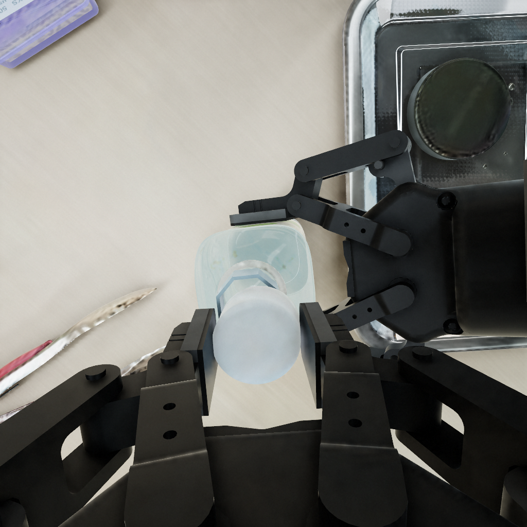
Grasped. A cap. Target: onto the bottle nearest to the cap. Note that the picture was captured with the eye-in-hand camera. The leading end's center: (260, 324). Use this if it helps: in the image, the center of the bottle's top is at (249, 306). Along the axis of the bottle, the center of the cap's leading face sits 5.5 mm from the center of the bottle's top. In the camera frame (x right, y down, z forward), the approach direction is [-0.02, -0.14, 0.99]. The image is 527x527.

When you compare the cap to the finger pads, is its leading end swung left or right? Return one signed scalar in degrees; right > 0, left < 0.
-0.1
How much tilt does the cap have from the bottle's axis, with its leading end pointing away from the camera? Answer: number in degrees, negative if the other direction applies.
-2.3
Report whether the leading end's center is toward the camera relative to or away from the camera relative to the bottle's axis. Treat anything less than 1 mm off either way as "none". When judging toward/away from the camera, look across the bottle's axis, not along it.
away
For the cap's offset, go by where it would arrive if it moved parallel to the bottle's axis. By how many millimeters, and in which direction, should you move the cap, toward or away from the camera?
6.1 mm toward the camera
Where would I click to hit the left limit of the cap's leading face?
(219, 324)
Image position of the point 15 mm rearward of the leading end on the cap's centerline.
(260, 338)
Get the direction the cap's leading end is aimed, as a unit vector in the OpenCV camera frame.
[-0.03, -0.18, 0.98]
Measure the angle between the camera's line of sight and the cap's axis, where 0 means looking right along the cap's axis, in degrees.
19.1
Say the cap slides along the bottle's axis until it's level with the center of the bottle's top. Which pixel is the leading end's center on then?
(259, 320)
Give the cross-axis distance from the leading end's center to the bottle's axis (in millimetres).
7.6
